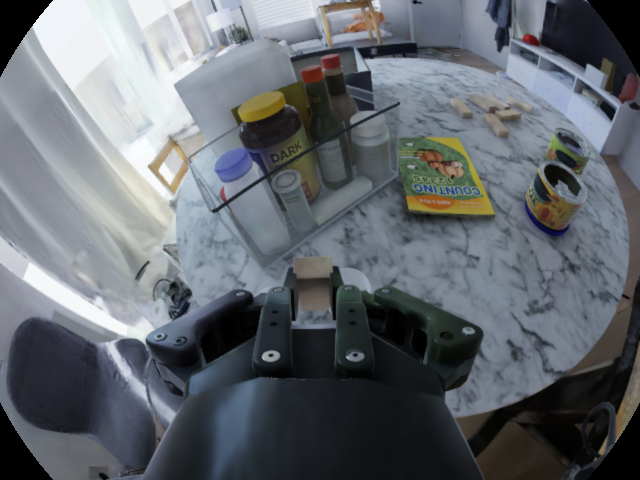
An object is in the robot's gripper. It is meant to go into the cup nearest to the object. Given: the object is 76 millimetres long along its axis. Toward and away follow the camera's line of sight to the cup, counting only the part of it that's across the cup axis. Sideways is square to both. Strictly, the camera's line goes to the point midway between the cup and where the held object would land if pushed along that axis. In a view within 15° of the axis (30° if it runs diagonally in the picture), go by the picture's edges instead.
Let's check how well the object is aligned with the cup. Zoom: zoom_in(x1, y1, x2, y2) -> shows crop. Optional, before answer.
zoom_in(240, 210, 420, 390)
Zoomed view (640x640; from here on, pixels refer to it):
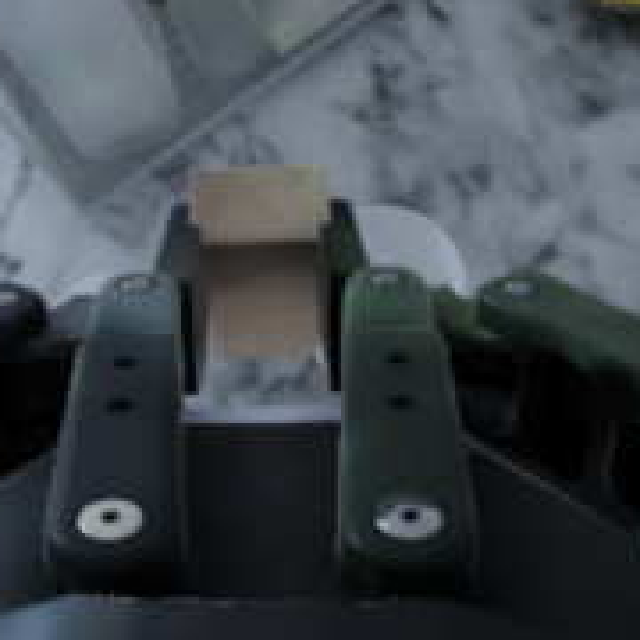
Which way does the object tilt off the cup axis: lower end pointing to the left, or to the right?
Left
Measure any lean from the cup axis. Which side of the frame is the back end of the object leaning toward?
Right
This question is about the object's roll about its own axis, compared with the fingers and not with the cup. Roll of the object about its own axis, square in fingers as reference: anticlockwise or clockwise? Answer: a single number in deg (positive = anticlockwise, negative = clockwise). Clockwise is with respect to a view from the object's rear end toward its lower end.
2
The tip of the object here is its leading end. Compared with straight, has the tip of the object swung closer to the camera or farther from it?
farther
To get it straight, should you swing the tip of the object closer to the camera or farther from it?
closer
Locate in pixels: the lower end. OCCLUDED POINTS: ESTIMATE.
[267, 330]
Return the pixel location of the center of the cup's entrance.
[375, 284]
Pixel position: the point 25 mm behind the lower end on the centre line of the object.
[265, 298]
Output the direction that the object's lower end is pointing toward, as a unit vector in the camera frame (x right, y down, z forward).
[0.00, 0.52, 0.85]
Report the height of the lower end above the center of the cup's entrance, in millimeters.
7 mm
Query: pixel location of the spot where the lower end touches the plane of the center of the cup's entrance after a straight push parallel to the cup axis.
[273, 338]
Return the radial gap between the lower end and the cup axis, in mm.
30 mm
